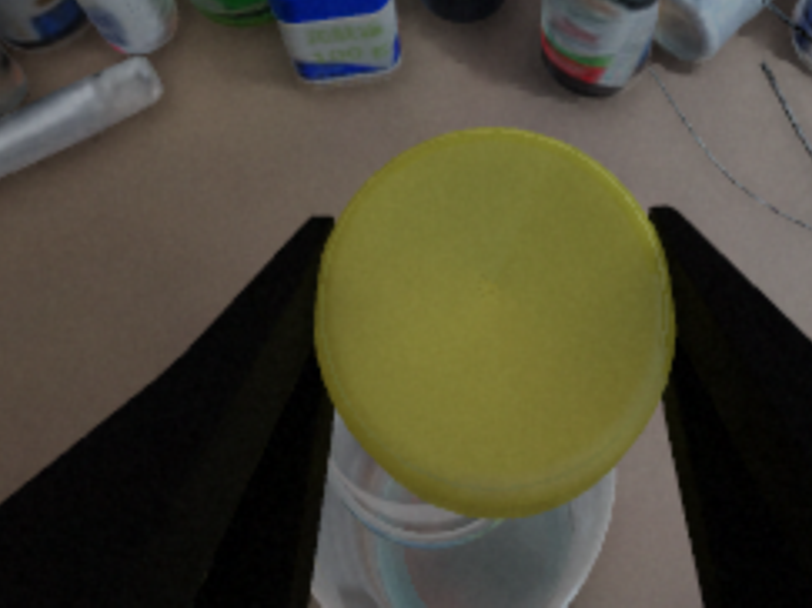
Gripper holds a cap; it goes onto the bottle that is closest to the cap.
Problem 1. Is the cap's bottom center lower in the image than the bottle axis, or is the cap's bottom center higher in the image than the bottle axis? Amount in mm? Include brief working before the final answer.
Bottom at (494, 327), bottle at (420, 366)
Gap along the axis ≈ 26.0 mm
Pushed straight on, it lands at (499, 378)
Its miss has a component of 14.1 px toward the bottom of the picture
Scale that way ≈ 6.95 px/mm
Offset = 14.1 / 6.95 = 2.0 mm
So: lower, 2.0 mm
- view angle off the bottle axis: 15 degrees
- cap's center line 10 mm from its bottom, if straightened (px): (491, 302)
